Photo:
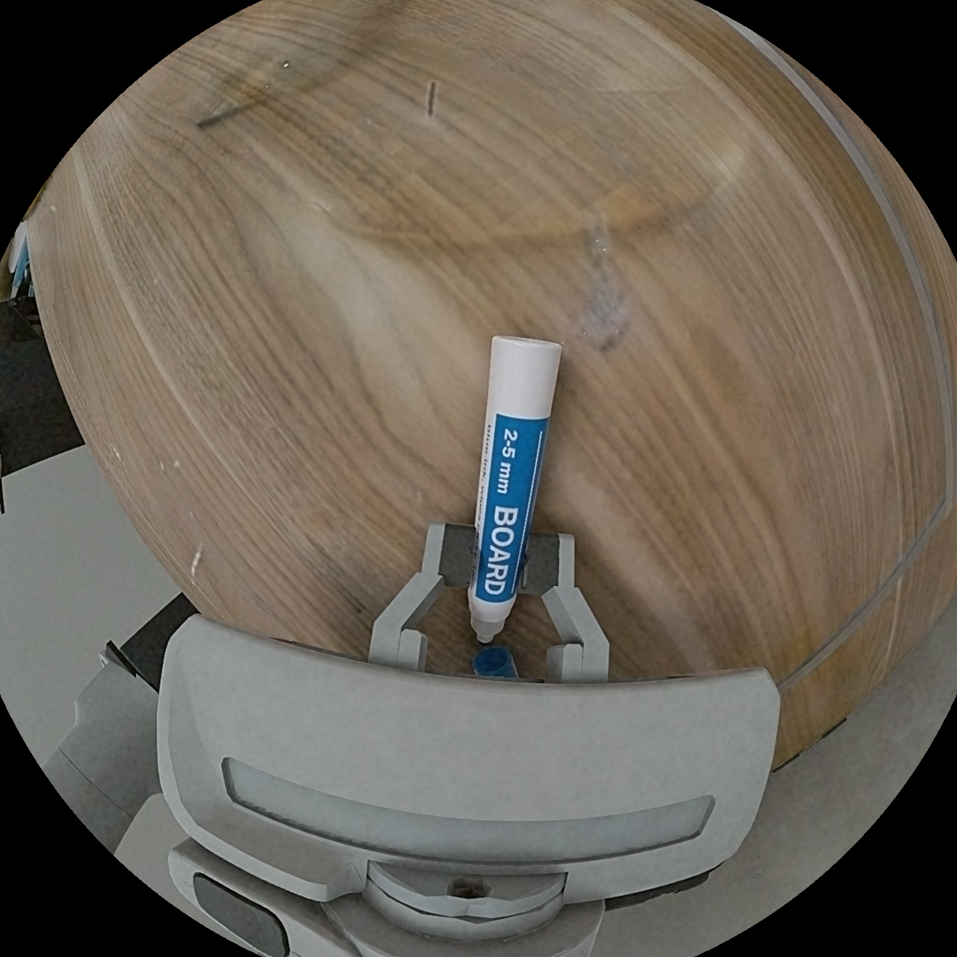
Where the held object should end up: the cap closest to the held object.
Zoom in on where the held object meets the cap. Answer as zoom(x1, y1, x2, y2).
zoom(430, 570, 550, 690)
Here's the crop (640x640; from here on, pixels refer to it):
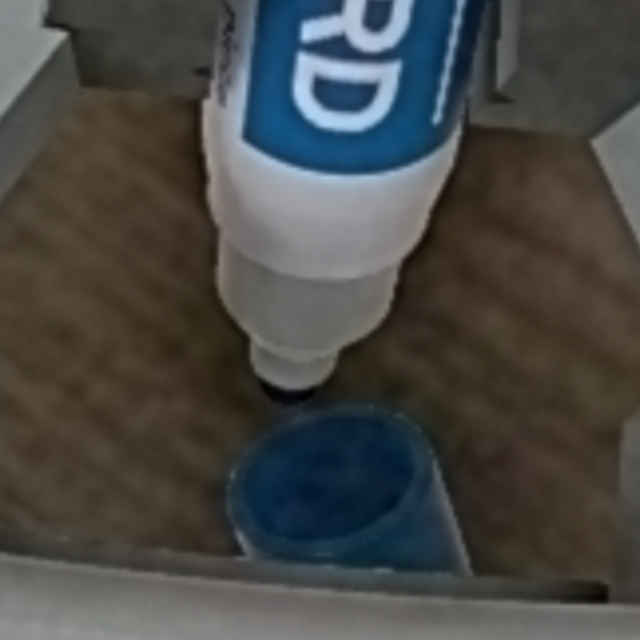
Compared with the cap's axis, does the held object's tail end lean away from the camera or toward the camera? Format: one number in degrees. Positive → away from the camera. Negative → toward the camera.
-14
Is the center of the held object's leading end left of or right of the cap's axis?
Left
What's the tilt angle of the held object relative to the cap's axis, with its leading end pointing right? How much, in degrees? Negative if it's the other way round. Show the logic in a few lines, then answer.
Leading end at (284, 405)
30 mm back along its center line: (327, 140)
If it were straight, that would be at (175, 109)
The difference has a component of 131.0 px right
At about 14.44 px/mm, that's 131.0 / 14.44 = 9.1 mm
Its tail end leans asin(9.1 / 30) = 18° that way, so its leading end points left
Final answer: -18
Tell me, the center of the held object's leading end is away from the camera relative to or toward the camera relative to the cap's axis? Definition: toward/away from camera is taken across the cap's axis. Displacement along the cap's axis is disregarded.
Toward
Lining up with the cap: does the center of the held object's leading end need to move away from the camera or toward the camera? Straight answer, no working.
Away
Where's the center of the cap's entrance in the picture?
(328, 477)
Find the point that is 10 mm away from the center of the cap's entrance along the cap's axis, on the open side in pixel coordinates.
(297, 394)
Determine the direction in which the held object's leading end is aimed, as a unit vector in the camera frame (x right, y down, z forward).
[-0.09, 0.90, 0.43]
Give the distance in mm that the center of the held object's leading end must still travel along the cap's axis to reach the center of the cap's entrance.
10.6 mm
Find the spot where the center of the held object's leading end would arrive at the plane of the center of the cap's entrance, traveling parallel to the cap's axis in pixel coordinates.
(317, 493)
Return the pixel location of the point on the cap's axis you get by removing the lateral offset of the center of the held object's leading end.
(296, 389)
